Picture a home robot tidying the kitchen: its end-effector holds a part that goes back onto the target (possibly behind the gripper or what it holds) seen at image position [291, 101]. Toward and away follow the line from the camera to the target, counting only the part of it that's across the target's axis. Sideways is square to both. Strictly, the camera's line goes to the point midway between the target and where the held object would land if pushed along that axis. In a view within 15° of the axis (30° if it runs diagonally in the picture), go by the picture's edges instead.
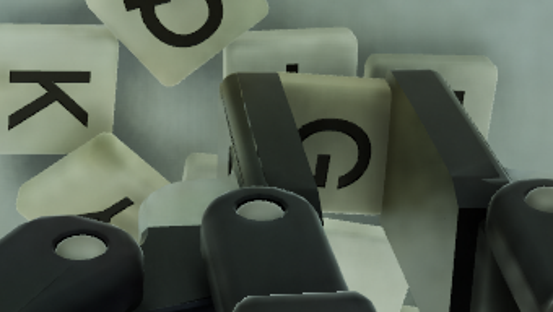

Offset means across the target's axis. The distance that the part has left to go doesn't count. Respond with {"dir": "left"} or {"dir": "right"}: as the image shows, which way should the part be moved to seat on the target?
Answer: {"dir": "left"}
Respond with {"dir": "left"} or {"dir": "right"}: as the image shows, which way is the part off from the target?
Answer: {"dir": "right"}
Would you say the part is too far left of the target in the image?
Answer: No
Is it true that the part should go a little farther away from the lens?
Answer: No
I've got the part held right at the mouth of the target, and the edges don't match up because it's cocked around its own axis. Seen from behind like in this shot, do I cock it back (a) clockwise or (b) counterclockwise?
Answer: b
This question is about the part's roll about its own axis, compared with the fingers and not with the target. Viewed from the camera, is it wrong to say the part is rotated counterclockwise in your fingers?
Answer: Yes
